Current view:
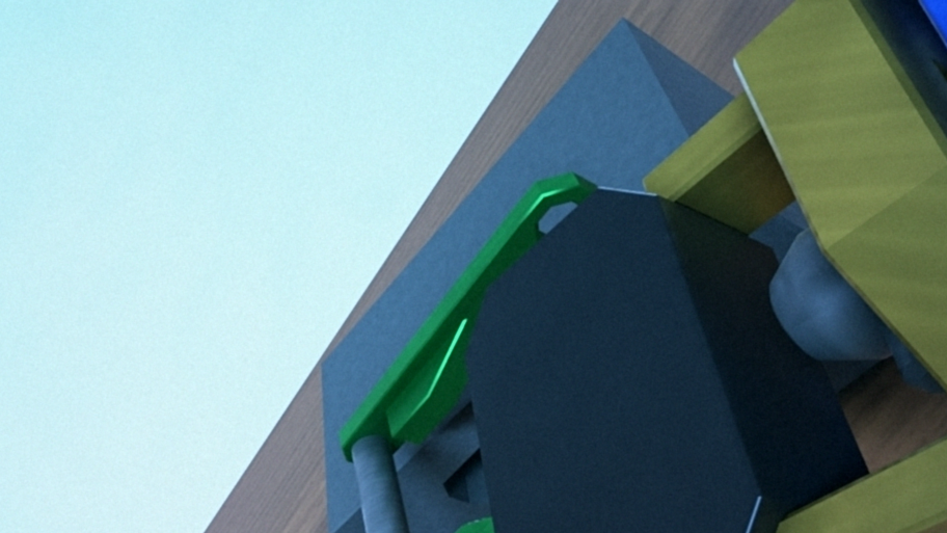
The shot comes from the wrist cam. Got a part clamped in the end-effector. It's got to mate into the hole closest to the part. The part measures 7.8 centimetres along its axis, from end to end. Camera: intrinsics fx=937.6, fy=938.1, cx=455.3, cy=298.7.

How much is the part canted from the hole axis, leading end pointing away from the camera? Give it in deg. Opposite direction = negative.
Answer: 1
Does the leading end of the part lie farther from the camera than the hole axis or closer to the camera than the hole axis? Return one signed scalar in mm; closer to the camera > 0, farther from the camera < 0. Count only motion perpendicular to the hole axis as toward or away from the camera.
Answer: 32.6
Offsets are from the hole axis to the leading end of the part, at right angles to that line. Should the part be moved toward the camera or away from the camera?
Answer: away from the camera
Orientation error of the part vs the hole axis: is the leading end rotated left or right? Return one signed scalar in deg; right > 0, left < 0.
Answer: -5
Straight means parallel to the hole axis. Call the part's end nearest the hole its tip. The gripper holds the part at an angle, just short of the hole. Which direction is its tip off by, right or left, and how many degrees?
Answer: Left, 5 degrees
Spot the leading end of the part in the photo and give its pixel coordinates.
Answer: [458, 325]
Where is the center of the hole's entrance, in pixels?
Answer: [569, 403]
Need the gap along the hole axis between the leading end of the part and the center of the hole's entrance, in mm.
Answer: 4.2
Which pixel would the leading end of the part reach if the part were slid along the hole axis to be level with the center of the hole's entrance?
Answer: [455, 308]
